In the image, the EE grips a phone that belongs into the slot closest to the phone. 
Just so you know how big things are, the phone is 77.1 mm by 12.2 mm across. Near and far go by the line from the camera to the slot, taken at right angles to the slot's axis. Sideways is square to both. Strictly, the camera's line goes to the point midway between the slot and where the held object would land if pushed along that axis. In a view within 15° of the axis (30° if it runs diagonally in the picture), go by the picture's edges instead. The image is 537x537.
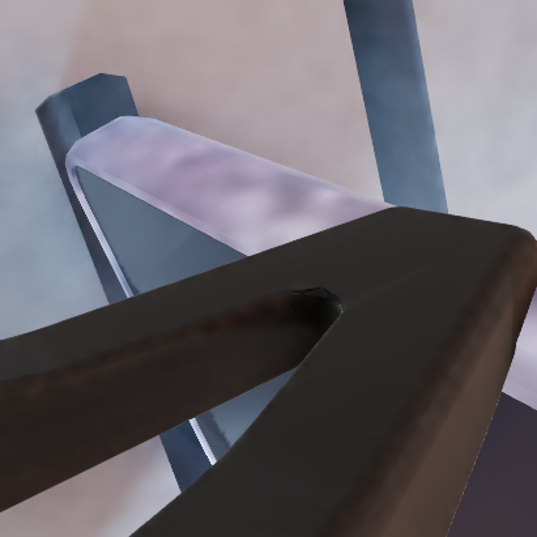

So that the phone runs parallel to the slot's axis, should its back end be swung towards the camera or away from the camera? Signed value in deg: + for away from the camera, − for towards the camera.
5
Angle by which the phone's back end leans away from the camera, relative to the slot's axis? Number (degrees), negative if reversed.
-5
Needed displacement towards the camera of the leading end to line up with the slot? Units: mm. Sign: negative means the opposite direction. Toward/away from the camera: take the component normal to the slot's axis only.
3
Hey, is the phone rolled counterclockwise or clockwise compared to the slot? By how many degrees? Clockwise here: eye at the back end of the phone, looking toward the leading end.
counterclockwise, 5°
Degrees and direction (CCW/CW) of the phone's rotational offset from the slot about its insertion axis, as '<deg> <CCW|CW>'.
5 CCW
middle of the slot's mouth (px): [158, 311]
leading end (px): [182, 330]
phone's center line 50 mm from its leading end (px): [369, 468]
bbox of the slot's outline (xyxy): [32, 63, 254, 514]
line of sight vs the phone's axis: 33°
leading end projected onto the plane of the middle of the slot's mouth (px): [168, 321]
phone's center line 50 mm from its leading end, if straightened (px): [394, 471]
